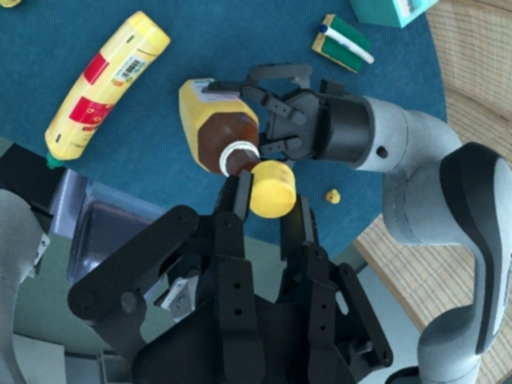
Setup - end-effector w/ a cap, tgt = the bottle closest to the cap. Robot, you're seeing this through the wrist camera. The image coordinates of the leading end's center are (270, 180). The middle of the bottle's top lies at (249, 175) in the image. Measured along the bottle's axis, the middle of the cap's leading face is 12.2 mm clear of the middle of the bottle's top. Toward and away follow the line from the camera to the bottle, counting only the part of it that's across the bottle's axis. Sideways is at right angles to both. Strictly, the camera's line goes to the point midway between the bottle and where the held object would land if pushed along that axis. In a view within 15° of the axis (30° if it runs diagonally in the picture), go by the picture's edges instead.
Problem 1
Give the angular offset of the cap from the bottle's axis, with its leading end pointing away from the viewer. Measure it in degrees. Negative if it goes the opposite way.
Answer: +14
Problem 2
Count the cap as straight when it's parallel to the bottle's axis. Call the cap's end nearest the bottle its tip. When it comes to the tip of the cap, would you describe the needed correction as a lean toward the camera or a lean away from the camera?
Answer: Toward
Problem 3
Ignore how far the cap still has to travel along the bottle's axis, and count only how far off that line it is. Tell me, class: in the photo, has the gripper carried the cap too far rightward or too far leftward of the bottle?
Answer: It has carried it too far rightward.
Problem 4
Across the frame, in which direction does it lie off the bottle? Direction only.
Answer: right
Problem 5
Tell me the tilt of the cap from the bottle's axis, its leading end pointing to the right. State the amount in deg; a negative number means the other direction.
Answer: +22
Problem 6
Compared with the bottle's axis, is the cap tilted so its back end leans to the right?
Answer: No
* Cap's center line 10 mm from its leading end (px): (270, 190)
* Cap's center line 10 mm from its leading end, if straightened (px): (277, 189)
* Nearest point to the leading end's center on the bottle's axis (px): (256, 186)
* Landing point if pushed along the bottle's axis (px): (263, 170)
